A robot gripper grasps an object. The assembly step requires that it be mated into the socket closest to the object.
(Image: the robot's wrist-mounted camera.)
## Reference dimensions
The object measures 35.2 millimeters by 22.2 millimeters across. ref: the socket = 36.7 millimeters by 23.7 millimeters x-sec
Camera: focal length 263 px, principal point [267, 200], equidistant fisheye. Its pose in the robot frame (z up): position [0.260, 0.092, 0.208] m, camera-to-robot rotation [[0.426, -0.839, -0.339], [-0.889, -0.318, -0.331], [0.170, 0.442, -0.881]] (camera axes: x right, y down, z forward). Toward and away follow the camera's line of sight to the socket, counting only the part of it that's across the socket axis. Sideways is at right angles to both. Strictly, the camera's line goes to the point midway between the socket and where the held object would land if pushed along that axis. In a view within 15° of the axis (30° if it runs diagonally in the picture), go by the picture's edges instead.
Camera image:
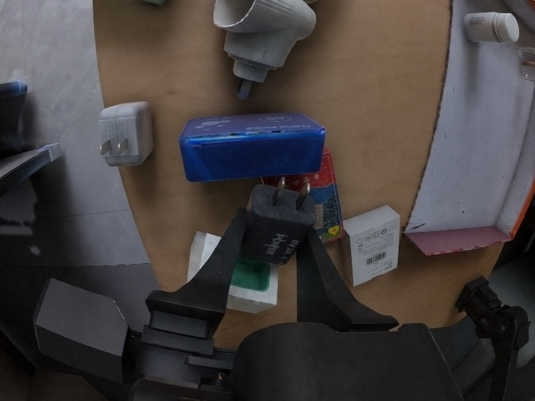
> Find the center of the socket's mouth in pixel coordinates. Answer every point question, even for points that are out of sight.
[244, 270]
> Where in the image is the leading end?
[262, 248]
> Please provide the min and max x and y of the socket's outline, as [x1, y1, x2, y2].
[219, 251, 268, 290]
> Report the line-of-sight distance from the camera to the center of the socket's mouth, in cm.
18.7 cm
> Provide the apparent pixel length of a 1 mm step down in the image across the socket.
1.4
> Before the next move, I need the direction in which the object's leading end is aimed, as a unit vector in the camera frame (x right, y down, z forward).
[-0.27, 0.65, 0.71]
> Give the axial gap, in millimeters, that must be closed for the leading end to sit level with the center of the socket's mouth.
23.8 mm
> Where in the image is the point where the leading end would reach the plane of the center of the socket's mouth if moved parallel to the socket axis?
[248, 260]
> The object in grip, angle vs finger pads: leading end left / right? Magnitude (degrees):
0.2° right
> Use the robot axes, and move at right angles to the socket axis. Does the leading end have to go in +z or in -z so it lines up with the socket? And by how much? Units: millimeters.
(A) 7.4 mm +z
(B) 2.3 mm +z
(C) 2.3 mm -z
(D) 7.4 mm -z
A
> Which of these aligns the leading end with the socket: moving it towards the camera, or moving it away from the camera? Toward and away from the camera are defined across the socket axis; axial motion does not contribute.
towards
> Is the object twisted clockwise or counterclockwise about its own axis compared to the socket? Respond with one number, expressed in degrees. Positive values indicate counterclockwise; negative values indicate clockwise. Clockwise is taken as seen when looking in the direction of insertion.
0.6
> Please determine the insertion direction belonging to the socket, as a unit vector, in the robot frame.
[-0.87, 0.00, -0.49]
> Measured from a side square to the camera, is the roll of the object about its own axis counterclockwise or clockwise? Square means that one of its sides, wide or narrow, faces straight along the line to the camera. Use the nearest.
counterclockwise
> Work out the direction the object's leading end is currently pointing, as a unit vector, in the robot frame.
[-0.90, -0.20, -0.39]
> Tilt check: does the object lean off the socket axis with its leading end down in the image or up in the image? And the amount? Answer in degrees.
12.4° down
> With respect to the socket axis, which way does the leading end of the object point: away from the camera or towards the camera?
away
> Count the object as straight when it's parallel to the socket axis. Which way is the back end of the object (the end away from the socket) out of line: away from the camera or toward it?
Toward it
